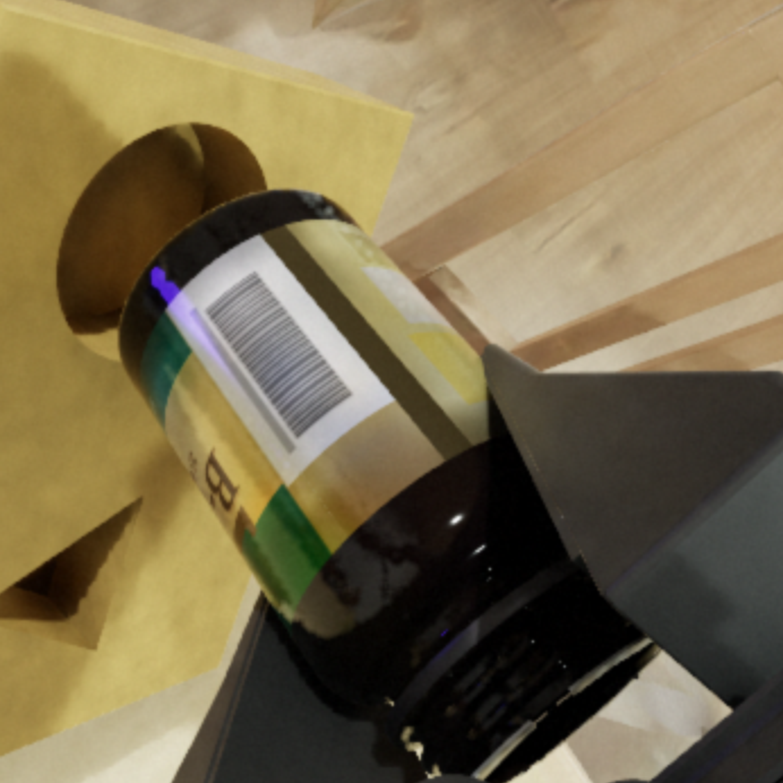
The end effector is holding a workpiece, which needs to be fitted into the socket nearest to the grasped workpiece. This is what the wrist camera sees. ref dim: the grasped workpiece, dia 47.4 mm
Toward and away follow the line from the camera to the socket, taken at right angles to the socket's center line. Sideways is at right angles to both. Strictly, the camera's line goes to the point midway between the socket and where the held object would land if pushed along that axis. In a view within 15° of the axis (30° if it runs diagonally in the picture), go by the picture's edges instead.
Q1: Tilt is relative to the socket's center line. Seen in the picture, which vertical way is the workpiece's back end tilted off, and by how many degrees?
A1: Down, 16°
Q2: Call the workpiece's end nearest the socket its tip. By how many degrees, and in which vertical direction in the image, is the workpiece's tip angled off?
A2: 16° up
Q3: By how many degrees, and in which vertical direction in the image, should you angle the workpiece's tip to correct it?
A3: 16° down
